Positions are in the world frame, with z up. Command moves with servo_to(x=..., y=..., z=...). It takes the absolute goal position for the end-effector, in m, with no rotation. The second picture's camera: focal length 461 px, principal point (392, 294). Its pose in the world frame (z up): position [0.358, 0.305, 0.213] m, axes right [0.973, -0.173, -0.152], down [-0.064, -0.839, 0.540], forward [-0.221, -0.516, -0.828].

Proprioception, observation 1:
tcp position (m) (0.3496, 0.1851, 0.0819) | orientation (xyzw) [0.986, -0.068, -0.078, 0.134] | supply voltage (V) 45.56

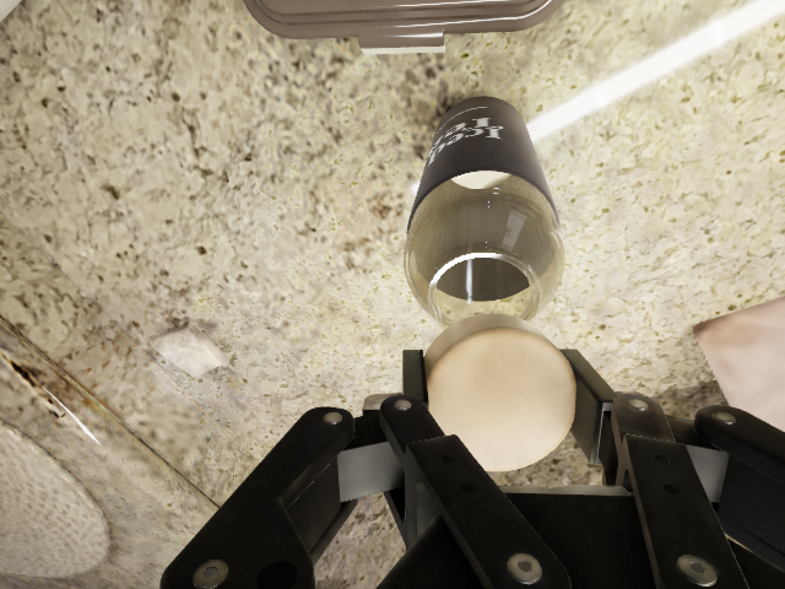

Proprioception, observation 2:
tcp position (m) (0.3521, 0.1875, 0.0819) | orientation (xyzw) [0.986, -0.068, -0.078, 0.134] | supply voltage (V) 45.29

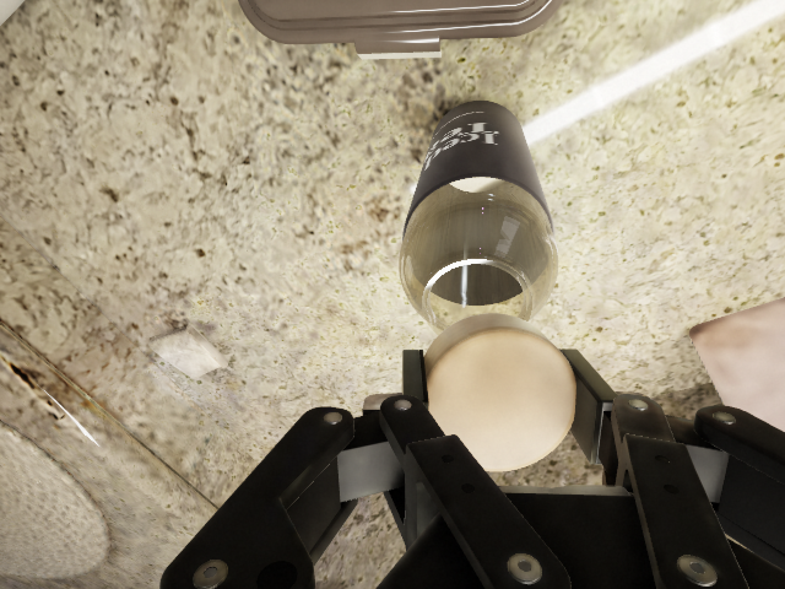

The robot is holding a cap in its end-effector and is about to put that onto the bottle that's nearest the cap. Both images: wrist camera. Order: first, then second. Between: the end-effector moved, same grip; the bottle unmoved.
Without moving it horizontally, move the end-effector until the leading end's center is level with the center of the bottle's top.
servo_to(x=0.3521, y=0.1875, z=0.0628)
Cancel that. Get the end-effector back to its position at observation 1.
servo_to(x=0.3496, y=0.1851, z=0.0819)
